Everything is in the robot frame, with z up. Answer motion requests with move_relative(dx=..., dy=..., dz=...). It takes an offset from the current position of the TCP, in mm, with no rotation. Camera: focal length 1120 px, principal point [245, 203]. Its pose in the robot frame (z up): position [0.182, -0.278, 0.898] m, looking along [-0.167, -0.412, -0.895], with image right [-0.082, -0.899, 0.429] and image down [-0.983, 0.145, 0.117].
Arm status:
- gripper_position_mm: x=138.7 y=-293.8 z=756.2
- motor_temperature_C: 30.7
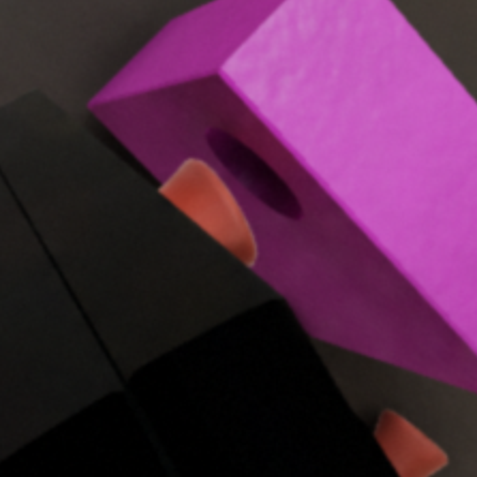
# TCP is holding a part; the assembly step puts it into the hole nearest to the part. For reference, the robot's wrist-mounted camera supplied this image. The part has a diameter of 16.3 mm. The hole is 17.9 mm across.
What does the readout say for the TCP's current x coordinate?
138.7
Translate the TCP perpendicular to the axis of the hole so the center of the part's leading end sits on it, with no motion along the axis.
move_relative(dx=-0.7, dy=-0.5, dz=-3.3)
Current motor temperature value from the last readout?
30.7 C
